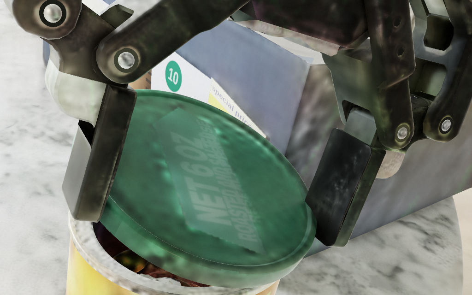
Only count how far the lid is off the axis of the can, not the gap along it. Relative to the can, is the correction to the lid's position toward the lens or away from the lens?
Away from the lens
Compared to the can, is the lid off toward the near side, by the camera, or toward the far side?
Toward the near side, 11 mm.
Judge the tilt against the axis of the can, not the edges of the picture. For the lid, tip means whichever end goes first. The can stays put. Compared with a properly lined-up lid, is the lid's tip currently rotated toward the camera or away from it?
The tip is rotated 4° away from the camera.
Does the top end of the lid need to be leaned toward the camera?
No
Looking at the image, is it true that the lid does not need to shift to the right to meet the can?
Yes
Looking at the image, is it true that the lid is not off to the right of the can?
No
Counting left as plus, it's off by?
-2 mm
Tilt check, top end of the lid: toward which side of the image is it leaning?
Right
